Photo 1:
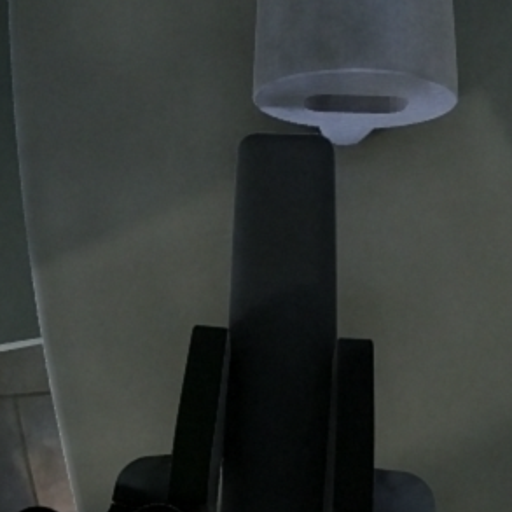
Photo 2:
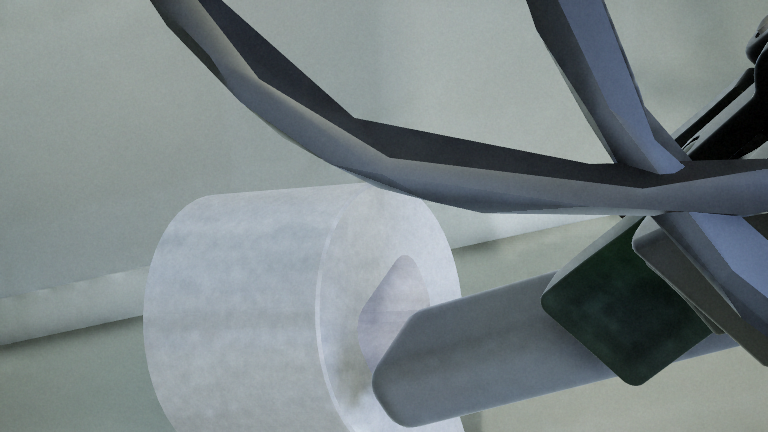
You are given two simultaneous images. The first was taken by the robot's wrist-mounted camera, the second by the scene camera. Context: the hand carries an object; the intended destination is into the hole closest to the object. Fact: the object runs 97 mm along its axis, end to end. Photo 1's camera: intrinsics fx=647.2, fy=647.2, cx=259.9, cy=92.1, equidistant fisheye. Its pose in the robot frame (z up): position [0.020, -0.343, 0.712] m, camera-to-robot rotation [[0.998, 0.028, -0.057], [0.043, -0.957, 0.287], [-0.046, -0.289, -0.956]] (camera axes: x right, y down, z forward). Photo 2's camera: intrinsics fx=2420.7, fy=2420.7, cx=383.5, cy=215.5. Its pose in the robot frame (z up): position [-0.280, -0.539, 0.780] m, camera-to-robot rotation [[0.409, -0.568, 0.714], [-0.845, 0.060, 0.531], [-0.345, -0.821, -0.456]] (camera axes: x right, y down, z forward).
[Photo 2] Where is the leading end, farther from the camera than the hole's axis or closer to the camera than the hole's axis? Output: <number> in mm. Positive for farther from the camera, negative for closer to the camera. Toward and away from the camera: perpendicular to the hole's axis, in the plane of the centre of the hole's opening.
-14
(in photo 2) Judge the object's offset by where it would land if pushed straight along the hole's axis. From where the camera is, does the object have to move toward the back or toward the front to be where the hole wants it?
back
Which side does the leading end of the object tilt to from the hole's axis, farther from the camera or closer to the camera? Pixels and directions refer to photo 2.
farther
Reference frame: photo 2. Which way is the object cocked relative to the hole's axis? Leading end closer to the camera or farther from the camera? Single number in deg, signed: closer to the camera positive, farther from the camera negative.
-6
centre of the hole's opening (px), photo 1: (355, 104)
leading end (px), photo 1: (286, 138)
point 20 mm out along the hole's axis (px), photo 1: (354, 183)
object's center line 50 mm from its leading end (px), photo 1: (282, 342)
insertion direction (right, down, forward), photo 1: [0.04, -0.96, 0.29]
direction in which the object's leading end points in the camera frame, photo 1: [0.03, -0.87, 0.49]
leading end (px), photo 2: (398, 372)
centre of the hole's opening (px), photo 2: (394, 318)
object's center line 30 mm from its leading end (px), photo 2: (531, 337)
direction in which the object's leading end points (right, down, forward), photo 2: [-0.76, 0.25, 0.60]
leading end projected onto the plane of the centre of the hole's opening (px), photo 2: (356, 374)
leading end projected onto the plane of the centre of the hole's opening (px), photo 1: (287, 102)
